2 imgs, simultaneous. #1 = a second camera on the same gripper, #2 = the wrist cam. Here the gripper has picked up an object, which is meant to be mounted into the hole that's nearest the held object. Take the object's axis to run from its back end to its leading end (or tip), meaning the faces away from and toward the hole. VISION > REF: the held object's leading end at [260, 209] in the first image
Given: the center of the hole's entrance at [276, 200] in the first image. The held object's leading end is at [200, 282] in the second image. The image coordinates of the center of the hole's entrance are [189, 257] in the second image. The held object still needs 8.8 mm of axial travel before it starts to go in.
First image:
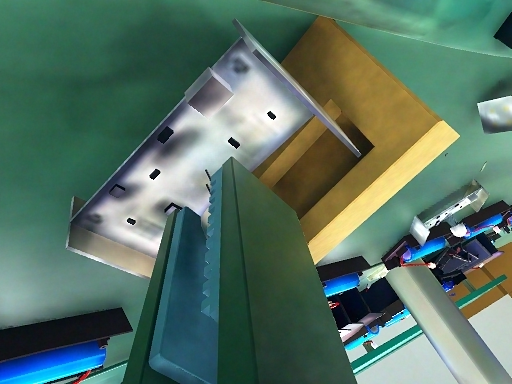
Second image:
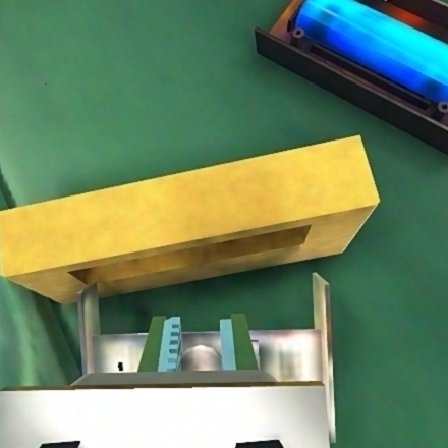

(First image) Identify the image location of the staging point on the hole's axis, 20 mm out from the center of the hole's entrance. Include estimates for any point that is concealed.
[236, 194]

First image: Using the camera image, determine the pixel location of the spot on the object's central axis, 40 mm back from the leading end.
[158, 144]

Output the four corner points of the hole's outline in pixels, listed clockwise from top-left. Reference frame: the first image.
[330, 98], [374, 146], [228, 289], [202, 240]

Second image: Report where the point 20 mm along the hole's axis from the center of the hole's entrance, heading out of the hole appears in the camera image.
[201, 322]

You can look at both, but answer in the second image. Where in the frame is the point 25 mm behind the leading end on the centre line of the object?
[205, 366]

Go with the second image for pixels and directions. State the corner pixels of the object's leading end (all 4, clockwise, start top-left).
[76, 293], [93, 281], [316, 272], [329, 284]

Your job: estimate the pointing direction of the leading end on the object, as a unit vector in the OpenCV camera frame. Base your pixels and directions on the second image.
[-0.06, -1.00, -0.06]

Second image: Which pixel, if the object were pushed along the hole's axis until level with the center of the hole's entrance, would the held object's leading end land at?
[195, 254]

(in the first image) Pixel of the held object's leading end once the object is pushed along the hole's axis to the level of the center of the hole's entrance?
[277, 211]

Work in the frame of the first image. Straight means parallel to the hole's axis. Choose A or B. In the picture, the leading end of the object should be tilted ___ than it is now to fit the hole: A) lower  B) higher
B

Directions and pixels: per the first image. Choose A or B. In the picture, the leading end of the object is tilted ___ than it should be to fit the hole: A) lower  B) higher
A

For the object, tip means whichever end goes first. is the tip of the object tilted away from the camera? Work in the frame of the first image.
no

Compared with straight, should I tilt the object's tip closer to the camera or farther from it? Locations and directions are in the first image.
Farther from the camera.

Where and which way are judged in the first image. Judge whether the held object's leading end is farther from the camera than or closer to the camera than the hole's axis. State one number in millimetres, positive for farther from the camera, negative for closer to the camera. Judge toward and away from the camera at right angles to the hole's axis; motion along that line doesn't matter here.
-1.0

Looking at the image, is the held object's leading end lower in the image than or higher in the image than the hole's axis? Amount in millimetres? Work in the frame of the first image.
lower, 3.5 mm

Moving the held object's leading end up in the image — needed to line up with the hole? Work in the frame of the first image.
yes

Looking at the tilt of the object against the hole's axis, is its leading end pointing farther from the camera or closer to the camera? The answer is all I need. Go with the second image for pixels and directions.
closer

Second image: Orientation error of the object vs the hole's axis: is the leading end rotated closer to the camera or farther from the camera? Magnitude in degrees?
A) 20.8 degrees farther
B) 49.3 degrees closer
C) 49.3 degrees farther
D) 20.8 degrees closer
D
